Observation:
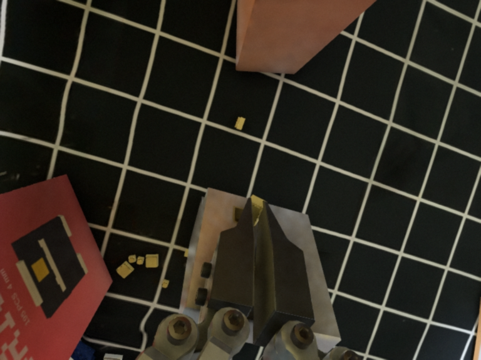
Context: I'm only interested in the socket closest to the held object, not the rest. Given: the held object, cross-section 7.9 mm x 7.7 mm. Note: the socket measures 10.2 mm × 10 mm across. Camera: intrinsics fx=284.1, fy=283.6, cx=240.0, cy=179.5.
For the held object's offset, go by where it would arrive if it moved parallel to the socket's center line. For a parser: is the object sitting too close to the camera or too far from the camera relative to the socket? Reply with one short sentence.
It is too close to the camera.
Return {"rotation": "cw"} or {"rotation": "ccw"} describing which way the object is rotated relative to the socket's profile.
{"rotation": "cw"}
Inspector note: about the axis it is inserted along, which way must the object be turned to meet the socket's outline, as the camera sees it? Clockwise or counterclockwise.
counterclockwise
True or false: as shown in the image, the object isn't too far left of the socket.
True
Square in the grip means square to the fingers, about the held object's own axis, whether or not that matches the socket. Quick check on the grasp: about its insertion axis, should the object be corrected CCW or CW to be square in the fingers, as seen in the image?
CCW
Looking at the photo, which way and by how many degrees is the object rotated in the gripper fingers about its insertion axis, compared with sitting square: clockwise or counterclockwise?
clockwise, 22°
